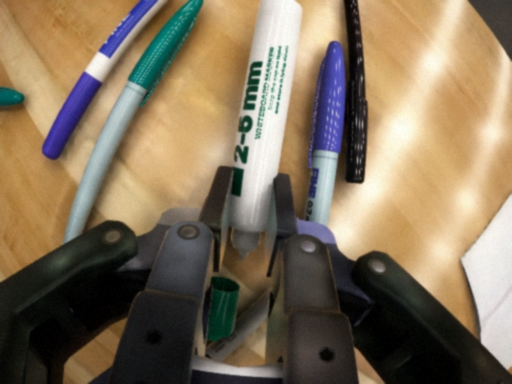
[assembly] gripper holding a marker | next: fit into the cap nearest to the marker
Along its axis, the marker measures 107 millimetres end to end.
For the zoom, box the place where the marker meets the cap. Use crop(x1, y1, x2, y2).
crop(150, 150, 300, 300)
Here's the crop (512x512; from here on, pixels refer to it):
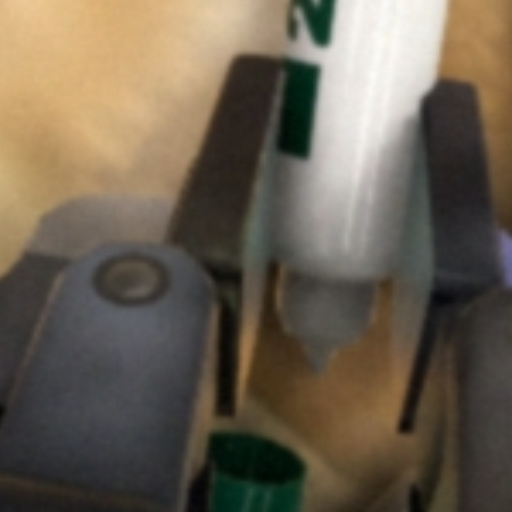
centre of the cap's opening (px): (248, 457)
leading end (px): (316, 374)
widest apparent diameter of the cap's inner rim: 113 px
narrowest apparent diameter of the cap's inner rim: 47 px
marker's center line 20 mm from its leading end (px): (339, 221)
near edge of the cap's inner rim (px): (240, 481)
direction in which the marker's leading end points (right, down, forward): [-0.15, 0.97, 0.19]
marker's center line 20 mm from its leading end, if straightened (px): (356, 219)
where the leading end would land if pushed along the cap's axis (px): (295, 458)
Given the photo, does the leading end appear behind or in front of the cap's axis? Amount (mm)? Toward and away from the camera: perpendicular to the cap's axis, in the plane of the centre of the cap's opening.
behind, 3.3 mm
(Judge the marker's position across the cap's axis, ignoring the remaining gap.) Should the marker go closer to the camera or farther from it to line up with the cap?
Closer
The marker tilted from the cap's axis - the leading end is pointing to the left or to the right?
right
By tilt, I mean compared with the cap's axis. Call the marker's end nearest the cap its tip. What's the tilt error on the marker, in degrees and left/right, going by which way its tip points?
5° right
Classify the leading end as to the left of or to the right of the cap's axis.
right
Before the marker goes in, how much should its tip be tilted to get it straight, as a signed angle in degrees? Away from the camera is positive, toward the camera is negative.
-8°
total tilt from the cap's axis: 9°
